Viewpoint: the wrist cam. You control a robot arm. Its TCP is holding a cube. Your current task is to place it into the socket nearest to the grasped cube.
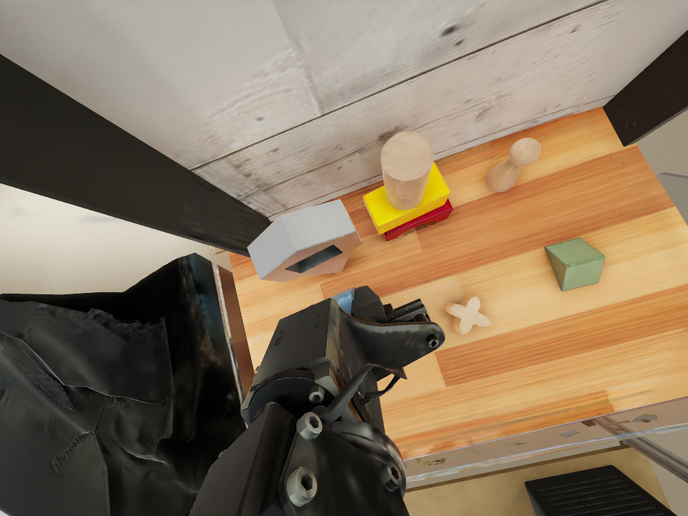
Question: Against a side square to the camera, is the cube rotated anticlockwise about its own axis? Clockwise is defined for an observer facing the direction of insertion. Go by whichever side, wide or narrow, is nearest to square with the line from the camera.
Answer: yes
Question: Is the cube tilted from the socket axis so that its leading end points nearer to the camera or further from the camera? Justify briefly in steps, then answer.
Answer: If it were straight, the cube would be seen about 85° from end-on
It's seen about 96° from end-on
Its rear end leans 96 - 85 = 11° further from the camera, so its leading end points nearer to the camera
So: nearer
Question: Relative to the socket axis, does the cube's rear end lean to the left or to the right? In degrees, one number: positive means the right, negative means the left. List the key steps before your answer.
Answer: Leading end at (332, 297)
10 mm back along its center line: (338, 311)
If it were straight, that would be at (338, 311)
The difference has a component of 0.1 px to the right
At about 1.53 px/mm, that's 0.1 / 1.53 = 0.1 mm
Its rear end leans asin(0.1 / 10) = 1° that way, so its leading end points to the left
So: +1
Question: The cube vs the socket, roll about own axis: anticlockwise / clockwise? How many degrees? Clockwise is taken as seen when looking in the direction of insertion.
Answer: anticlockwise, 1 deg
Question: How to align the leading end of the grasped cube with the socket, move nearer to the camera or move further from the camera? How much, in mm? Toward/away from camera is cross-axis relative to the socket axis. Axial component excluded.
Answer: Hard to tell from this view: somewhere between 15.0 mm nearer and 2.0 mm nearer. A closer look or another angle would help.
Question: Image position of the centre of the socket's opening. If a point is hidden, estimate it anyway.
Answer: (315, 260)
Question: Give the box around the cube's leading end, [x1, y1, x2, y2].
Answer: [306, 285, 354, 311]
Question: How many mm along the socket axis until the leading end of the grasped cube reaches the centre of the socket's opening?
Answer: 26.7 mm
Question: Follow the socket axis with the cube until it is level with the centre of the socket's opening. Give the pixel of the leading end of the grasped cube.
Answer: (316, 261)
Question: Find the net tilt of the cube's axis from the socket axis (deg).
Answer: 11 deg
